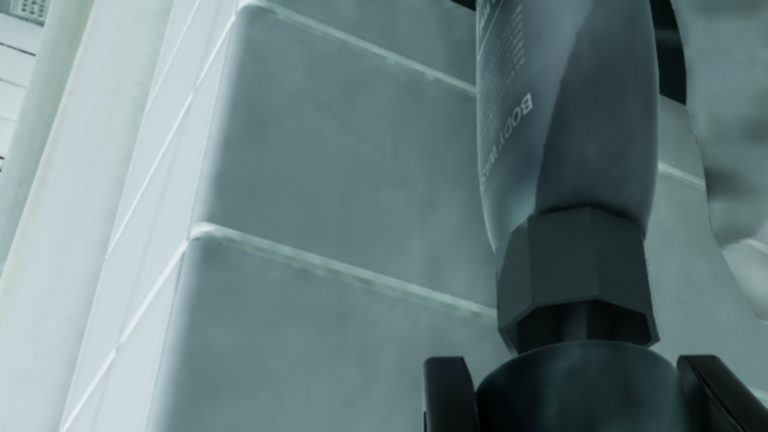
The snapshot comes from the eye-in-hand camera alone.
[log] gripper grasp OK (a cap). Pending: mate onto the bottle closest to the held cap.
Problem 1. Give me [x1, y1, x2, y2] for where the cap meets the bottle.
[360, 30, 750, 420]
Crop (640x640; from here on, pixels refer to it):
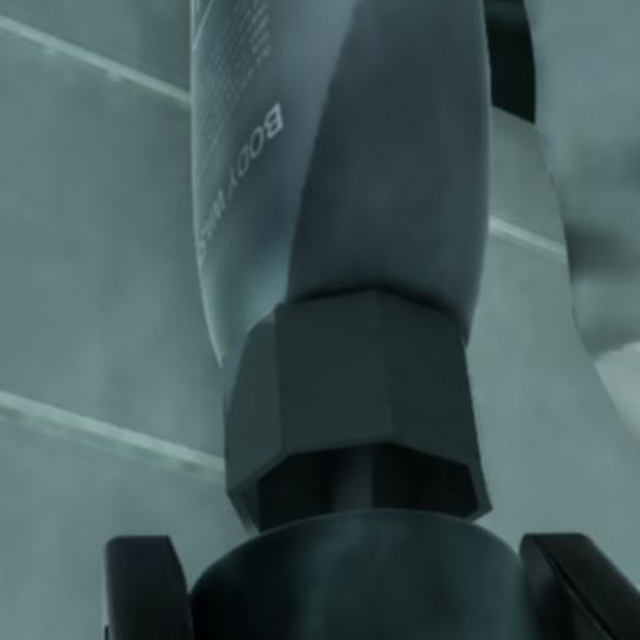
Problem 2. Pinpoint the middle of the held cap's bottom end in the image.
(351, 582)
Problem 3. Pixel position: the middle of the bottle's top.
(361, 502)
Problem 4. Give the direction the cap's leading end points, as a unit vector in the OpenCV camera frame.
[-0.01, -0.81, 0.59]
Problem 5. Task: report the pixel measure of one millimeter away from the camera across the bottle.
3.9
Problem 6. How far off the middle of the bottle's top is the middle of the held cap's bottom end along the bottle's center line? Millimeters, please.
14.8 mm
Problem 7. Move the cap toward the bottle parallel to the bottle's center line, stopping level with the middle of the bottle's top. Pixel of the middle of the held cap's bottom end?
(340, 461)
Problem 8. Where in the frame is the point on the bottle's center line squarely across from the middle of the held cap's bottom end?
(372, 619)
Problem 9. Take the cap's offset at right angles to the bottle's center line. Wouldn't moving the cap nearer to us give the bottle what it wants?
No
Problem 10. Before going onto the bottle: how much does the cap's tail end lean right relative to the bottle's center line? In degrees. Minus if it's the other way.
+3.3
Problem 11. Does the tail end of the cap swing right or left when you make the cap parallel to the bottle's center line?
Left
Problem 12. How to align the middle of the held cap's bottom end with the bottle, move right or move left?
Right
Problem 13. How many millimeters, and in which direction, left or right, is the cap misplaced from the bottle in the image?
1.9 mm, left
